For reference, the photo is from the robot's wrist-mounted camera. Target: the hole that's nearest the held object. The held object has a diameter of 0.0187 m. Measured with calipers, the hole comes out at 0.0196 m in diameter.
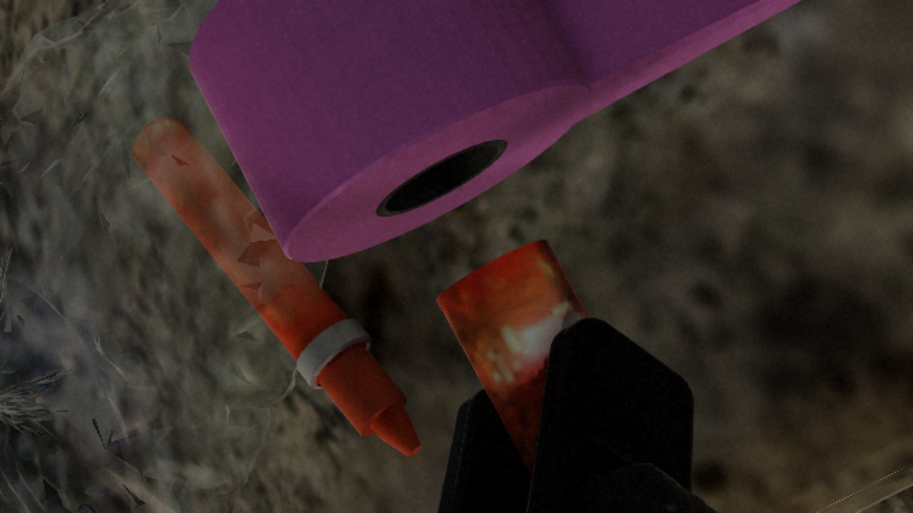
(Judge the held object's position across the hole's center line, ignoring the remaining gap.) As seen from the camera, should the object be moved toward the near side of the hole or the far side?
far
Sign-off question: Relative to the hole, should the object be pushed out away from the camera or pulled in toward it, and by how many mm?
Out away from the camera, 2.5 mm
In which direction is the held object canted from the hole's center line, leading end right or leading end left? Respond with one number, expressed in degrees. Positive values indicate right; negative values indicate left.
0
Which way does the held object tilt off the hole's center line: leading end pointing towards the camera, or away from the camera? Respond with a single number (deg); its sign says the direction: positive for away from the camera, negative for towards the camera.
0
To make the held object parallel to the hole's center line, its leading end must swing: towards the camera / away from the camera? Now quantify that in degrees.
0°
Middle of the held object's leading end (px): [491, 270]
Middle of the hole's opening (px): [442, 179]
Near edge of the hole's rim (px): [435, 166]
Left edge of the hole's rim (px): [385, 210]
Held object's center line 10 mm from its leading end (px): [523, 329]
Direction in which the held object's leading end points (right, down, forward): [-0.47, -0.87, 0.15]
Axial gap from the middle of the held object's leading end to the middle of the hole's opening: 16.4 mm
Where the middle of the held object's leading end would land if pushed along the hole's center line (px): [440, 176]
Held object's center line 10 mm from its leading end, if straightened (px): [524, 329]
